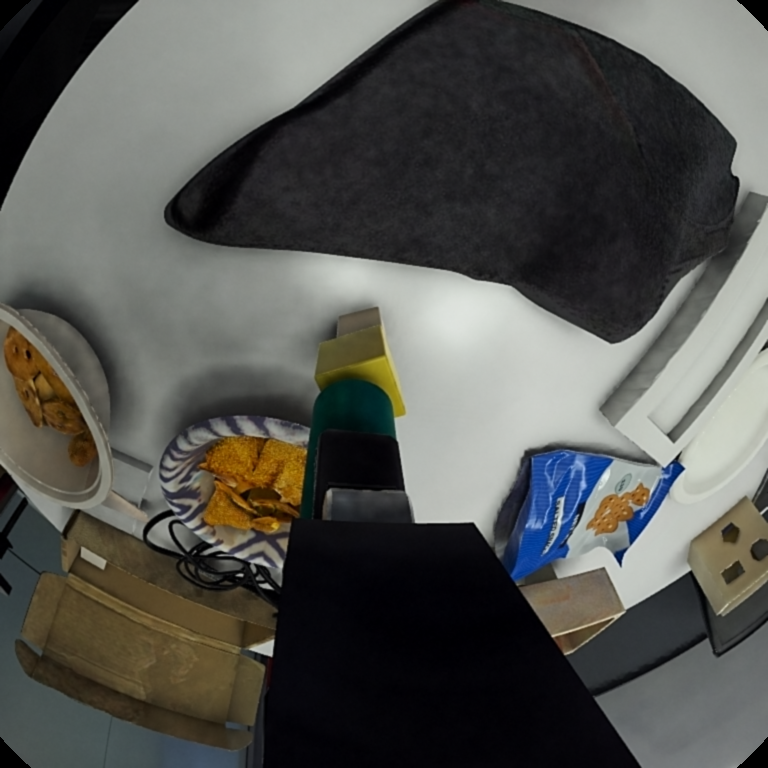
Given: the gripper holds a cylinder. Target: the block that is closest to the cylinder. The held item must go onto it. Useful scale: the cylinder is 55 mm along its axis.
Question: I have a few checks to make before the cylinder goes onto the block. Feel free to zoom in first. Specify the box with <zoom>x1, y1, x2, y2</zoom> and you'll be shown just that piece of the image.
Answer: <zoom>260, 280, 450, 470</zoom>
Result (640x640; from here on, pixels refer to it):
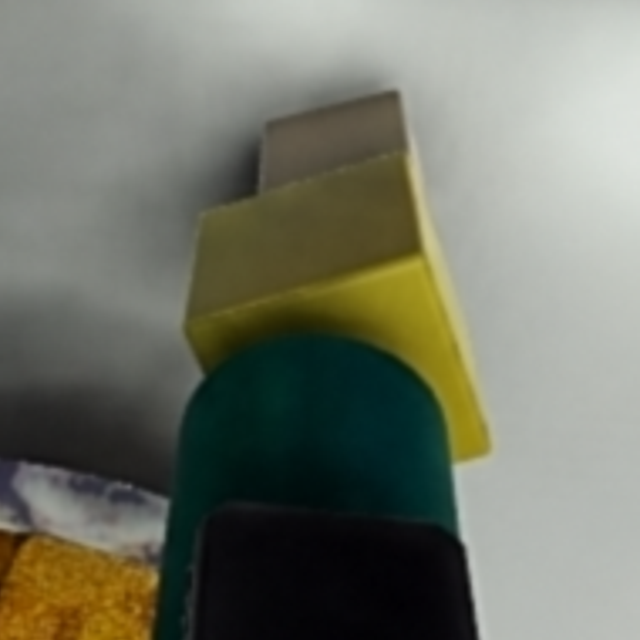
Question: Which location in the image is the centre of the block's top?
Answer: [342, 395]
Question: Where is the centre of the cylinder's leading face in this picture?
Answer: [314, 441]
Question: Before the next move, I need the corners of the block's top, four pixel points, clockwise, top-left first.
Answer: [178, 326], [430, 254], [494, 458], [266, 517]
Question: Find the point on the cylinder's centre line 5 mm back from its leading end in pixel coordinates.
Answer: [314, 470]
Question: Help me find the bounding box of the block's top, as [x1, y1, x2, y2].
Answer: [178, 254, 494, 517]
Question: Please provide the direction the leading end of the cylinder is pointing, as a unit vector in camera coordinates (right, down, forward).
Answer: [-0.08, -0.59, 0.81]
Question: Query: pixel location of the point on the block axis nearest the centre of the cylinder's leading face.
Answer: [343, 430]
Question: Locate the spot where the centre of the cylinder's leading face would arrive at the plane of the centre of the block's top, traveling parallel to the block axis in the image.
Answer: [314, 406]
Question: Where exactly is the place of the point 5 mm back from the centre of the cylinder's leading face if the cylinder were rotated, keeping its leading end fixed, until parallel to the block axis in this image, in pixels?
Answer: [314, 468]
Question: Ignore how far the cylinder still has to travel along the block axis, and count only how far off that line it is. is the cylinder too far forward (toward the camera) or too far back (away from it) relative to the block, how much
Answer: too far back, 1 mm
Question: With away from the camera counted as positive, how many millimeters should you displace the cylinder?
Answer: -1 mm
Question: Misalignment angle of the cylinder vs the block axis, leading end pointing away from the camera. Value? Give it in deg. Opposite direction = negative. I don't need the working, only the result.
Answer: -4
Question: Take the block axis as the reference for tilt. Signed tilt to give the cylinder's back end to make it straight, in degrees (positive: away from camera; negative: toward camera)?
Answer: -4°
